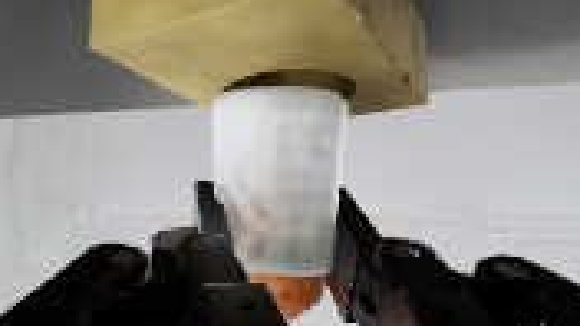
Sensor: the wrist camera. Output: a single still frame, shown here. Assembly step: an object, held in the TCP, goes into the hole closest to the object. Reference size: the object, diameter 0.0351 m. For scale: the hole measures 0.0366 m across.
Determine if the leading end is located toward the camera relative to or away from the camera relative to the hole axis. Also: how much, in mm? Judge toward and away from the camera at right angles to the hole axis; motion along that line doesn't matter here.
Can't tell exactly from this view: probably between 15.0 mm toward and 3.0 mm toward. I'd look again from closer, or from another side.

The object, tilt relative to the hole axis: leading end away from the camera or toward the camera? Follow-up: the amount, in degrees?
toward, 8 degrees

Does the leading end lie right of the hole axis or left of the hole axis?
left

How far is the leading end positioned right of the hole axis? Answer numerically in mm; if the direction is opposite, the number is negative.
-2.3
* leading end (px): [278, 97]
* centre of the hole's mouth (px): [287, 94]
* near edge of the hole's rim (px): [287, 69]
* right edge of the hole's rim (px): [356, 90]
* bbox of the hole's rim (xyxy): [221, 69, 356, 113]
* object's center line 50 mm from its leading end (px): [271, 282]
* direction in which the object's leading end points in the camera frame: [0.04, -1.00, 0.00]
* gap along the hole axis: 2.8 mm
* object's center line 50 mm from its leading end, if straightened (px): [279, 284]
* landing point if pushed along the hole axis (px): [278, 87]
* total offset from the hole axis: 6.4 mm
